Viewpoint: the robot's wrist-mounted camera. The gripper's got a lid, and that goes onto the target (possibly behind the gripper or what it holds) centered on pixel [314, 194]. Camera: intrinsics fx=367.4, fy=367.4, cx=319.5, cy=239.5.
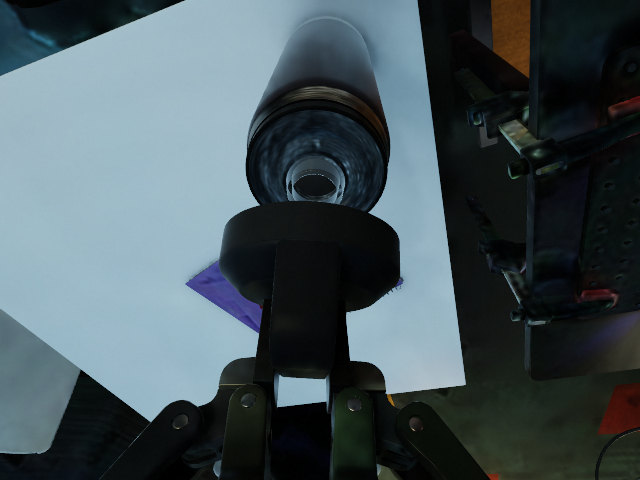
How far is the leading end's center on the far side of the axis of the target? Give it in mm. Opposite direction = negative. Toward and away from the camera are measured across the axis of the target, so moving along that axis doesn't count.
3.7
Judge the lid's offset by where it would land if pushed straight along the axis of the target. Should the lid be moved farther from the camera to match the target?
No
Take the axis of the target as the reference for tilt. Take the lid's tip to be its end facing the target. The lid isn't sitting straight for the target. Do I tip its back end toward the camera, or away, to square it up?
Toward
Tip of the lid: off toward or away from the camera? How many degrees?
Toward, 25.7°
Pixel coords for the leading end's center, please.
x=311, y=244
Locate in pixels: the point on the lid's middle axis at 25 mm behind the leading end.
x=307, y=300
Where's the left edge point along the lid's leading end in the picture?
x=225, y=238
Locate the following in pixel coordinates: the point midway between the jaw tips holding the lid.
x=305, y=316
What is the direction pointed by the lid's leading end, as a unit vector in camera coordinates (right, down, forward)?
[0.05, -0.91, 0.41]
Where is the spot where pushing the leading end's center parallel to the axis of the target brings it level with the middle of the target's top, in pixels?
x=315, y=200
